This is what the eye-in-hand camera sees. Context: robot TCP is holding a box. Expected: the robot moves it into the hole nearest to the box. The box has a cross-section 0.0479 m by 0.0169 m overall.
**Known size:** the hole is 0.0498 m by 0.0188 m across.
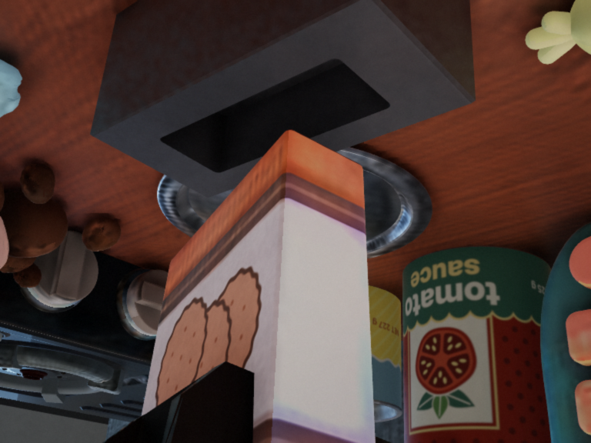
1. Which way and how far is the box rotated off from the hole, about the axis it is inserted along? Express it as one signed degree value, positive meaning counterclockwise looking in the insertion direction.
+18°
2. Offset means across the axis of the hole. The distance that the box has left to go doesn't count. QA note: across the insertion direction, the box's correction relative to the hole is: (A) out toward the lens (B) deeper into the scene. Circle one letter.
A
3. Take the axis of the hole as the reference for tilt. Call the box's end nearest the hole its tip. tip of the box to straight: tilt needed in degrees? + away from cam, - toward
-15°
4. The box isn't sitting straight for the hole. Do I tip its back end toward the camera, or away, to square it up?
Away
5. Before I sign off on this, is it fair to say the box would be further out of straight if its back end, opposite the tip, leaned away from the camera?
No
